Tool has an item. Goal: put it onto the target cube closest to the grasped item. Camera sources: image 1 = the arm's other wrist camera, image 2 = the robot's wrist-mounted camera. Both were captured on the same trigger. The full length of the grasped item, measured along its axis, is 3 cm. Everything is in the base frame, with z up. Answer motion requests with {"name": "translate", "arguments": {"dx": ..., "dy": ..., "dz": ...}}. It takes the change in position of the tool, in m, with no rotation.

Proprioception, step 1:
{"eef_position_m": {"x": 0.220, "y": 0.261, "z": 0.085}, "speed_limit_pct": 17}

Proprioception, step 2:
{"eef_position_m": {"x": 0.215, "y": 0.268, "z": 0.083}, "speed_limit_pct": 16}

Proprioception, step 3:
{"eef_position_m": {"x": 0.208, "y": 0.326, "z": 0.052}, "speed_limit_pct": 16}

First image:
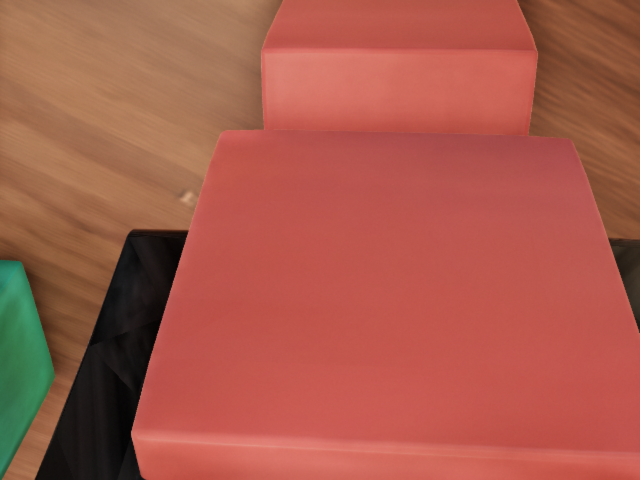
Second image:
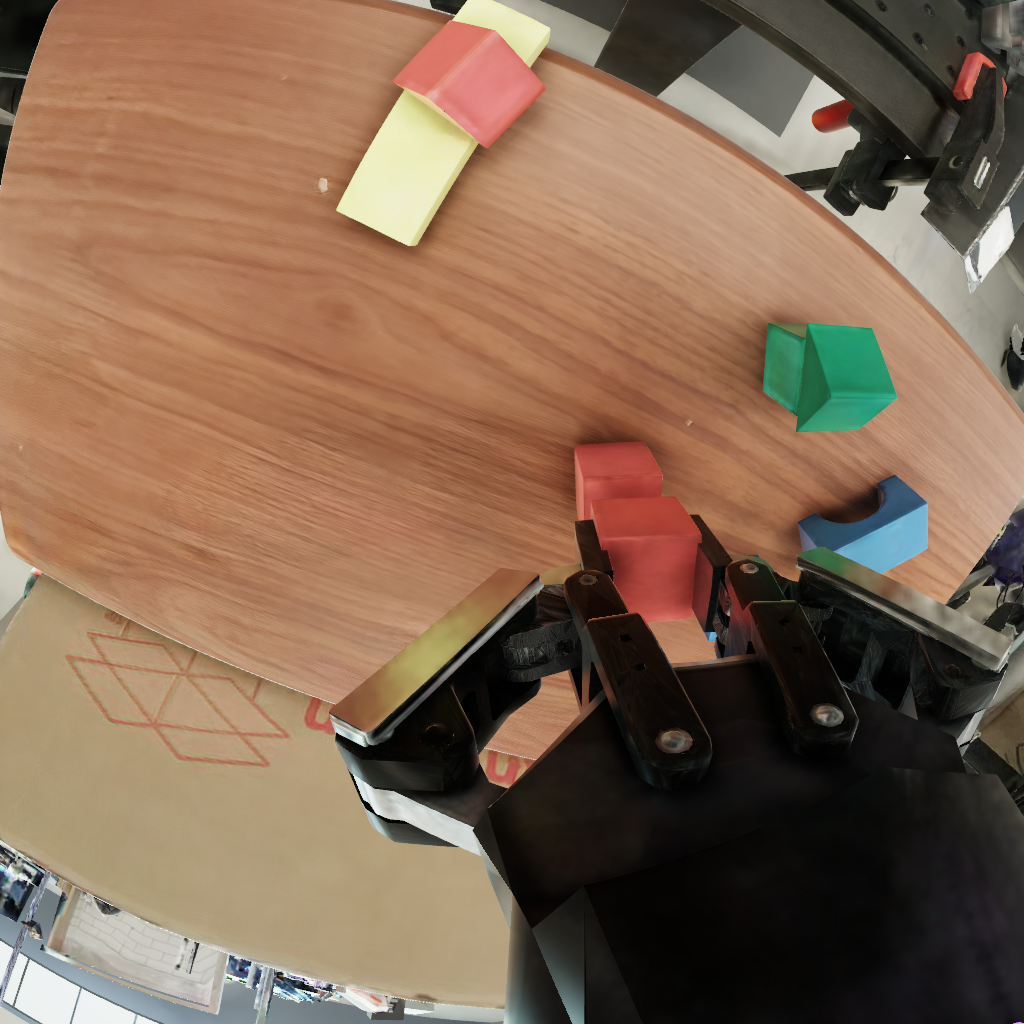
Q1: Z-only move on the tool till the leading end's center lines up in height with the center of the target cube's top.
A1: {"name": "translate", "arguments": {"dx": 0.000, "dy": 0.000, "dz": -0.016}}

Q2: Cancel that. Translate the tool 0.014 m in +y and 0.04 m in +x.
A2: {"name": "translate", "arguments": {"dx": 0.040, "dy": 0.014, "dz": 0.000}}
